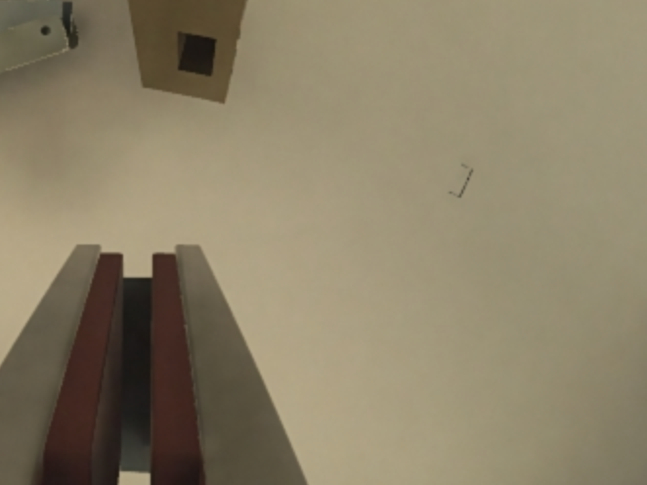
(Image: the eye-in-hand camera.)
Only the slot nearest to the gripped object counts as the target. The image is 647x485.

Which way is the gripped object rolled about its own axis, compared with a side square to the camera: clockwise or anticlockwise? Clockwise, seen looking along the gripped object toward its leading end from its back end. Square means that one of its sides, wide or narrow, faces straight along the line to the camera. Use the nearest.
anticlockwise
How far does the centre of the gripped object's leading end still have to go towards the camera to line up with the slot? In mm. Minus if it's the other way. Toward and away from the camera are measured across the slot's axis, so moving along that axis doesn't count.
+4.7
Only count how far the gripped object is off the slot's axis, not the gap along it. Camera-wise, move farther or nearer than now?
Nearer
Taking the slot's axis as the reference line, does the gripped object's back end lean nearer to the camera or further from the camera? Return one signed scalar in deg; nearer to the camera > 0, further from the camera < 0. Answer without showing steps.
-1
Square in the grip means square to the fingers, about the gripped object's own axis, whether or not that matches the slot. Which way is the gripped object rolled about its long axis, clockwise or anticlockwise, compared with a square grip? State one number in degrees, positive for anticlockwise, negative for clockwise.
+7
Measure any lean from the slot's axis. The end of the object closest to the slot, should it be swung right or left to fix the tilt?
It should be swung right.
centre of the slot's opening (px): (195, 55)
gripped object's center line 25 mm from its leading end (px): (140, 454)
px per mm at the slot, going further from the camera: 3.3
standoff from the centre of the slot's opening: 32.7 mm
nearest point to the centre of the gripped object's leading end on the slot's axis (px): (142, 276)
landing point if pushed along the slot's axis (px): (192, 69)
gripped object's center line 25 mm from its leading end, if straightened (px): (100, 451)
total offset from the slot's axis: 4.7 mm
